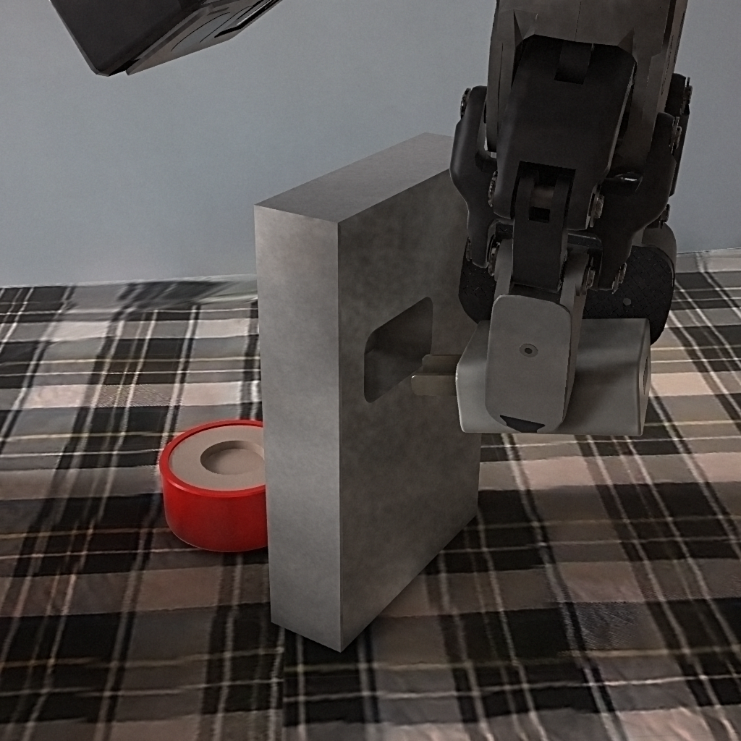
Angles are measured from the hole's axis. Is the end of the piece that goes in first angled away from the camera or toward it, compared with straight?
toward
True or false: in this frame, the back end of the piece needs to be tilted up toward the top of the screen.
False
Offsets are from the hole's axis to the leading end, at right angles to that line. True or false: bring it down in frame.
False
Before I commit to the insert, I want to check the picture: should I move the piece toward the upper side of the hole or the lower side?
Move it toward the upper side in the picture.
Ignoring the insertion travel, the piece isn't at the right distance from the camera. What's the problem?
It's too close to the camera.
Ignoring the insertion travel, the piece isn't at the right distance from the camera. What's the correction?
Move it farther from the camera.
